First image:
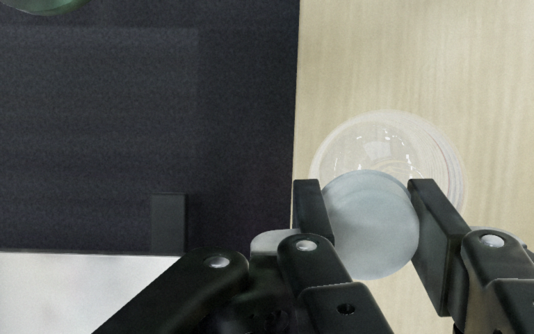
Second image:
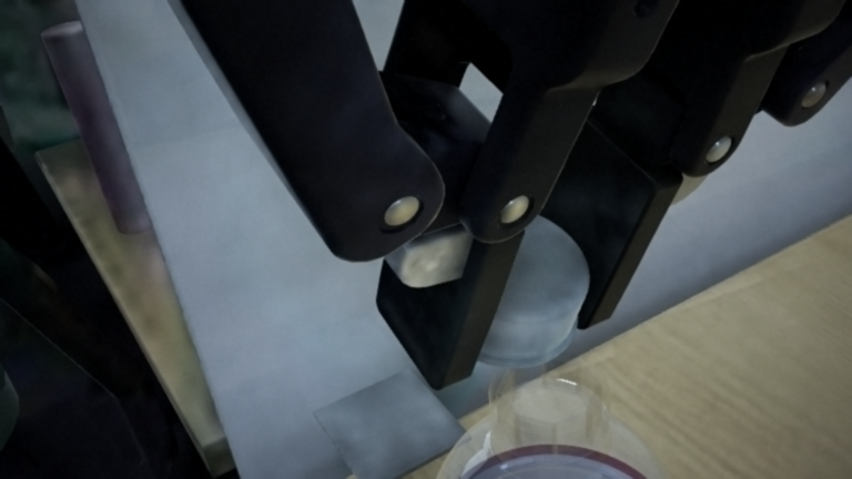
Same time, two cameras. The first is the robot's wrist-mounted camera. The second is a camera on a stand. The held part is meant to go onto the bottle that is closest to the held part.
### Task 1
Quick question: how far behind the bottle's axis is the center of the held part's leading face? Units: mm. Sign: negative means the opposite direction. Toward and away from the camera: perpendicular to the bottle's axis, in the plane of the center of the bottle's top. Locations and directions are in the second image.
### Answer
-8.8
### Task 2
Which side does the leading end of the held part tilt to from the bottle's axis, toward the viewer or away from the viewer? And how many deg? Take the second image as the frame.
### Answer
Away, 11 degrees
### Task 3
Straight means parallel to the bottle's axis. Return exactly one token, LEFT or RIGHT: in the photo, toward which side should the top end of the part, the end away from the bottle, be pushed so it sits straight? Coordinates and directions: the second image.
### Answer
LEFT
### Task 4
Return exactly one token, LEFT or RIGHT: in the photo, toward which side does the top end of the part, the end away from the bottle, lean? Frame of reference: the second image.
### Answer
RIGHT
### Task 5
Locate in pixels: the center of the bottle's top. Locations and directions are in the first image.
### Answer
[397, 200]
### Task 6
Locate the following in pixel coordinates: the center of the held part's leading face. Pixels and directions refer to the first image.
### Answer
[362, 217]
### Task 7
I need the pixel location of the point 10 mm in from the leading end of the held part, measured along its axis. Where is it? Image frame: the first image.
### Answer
[368, 234]
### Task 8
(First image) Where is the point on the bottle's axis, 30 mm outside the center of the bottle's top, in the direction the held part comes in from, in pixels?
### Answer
[407, 211]
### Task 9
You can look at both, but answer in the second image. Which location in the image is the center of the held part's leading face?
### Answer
[498, 302]
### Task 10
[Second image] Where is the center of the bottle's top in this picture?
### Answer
[548, 389]
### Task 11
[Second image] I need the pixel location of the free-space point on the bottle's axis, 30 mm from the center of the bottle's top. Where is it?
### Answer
[544, 272]
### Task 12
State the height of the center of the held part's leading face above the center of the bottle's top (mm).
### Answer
30.2 mm
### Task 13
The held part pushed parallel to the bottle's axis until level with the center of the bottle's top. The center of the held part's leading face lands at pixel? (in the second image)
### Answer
[507, 421]
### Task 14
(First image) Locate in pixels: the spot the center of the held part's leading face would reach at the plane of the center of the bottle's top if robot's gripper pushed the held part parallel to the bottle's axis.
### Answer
[359, 205]
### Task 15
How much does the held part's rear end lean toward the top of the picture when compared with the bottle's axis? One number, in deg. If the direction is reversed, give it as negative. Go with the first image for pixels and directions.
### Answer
-19
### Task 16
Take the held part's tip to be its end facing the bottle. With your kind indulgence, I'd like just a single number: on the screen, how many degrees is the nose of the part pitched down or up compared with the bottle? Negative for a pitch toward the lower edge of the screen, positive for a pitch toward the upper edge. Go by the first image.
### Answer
+19°
